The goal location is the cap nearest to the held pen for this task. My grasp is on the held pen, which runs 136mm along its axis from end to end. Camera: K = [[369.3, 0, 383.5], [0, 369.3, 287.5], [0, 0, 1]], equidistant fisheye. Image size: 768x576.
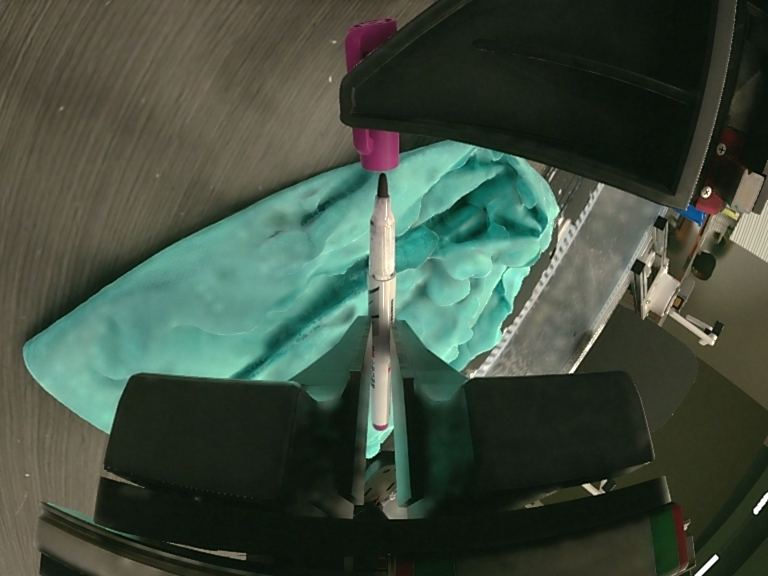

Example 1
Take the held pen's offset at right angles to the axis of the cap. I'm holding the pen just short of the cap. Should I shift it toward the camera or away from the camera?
I should shift it toward the camera.
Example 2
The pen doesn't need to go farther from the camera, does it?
No, it doesn't.
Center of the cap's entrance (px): (380, 165)
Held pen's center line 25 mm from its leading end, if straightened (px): (386, 244)
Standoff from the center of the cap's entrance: 3.5 mm
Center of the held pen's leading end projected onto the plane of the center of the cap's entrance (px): (382, 162)
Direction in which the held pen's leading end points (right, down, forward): [0.01, -0.79, -0.62]
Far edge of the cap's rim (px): (379, 160)
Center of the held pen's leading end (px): (382, 172)
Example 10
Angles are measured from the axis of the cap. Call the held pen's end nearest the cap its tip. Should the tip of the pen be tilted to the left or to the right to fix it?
The tip should be tilted to the left.
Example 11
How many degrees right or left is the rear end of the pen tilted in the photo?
3° left.
